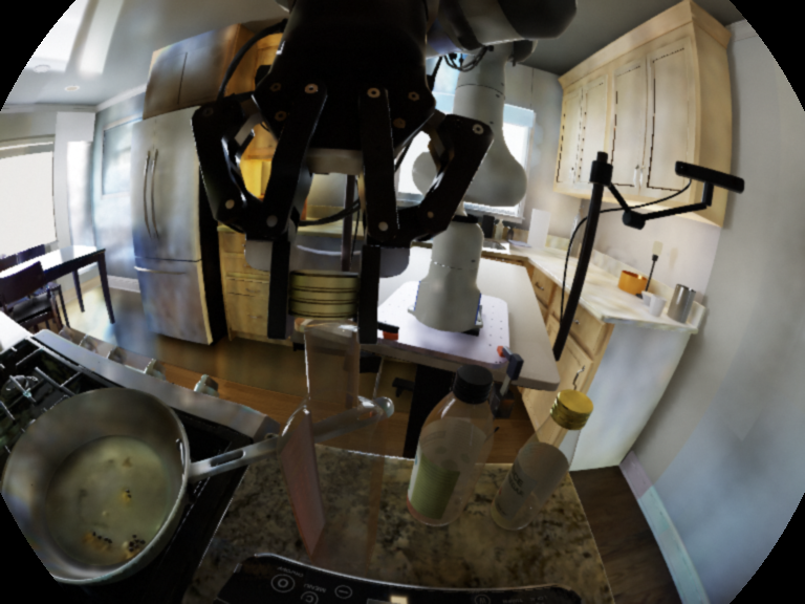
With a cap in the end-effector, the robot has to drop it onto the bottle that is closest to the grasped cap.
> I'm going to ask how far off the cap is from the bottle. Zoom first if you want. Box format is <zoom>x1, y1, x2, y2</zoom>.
<zoom>260, 270, 390, 400</zoom>
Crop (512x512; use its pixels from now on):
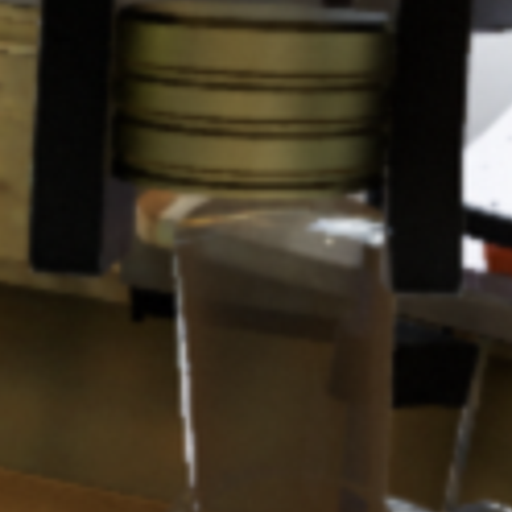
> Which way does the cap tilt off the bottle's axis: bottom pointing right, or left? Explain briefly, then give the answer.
Bottom at (251, 170)
10 mm back along its center line: (255, 74)
If it were straight, that would be at (252, 79)
The difference has a component of 2.5 px right
At about 9.72 px/mm, that's 2.5 / 9.72 = 0.3 mm
Its upper end leans asin(0.3 / 10) = 2° that way, so its bottom points left
So: Left
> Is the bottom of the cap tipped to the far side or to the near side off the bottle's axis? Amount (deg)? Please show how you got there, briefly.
If it were straight, the cap would be seen about 66° from end-on
It's seen about 79° from end-on
Its upper end leans 79 - 66 = 13° to the far side, so its bottom points to the near side
So: 13° to the near side
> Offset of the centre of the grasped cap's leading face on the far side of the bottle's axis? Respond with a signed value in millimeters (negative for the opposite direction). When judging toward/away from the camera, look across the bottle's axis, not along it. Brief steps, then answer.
Bottom at (251, 170), bottle at (285, 234)
Gap along the axis ≈ 9.1 mm
Pushed straight on, it lands at (251, 247)
Its miss has a component of 13.2 px to the near side
Scale that way ≈ 4.3 px/mm
Offset = 13.2 / 4.3 = 3.1 mm
So: -3.1
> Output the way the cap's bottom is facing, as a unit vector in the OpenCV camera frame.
[-0.07, 0.99, 0.14]
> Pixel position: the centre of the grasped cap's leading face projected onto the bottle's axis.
(286, 158)
